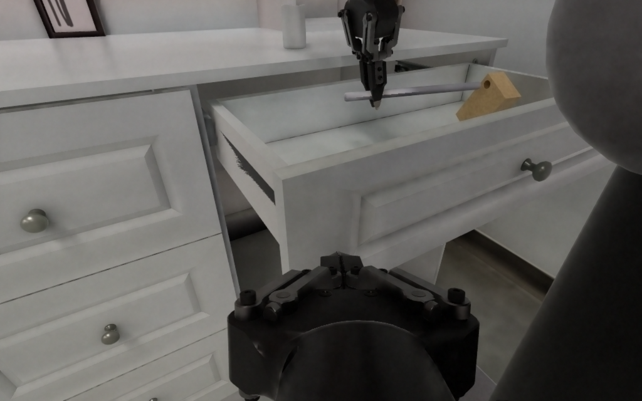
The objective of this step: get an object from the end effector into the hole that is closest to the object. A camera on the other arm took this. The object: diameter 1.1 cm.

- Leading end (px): (478, 85)
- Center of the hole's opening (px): (487, 84)
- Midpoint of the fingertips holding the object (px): (375, 109)
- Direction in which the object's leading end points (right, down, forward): [0.94, -0.18, 0.29]
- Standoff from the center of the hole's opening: 20.1 mm
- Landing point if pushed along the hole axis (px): (489, 84)
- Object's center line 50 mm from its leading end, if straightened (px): (450, 88)

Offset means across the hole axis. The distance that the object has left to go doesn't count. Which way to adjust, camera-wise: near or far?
Far.

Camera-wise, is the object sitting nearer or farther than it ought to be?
nearer
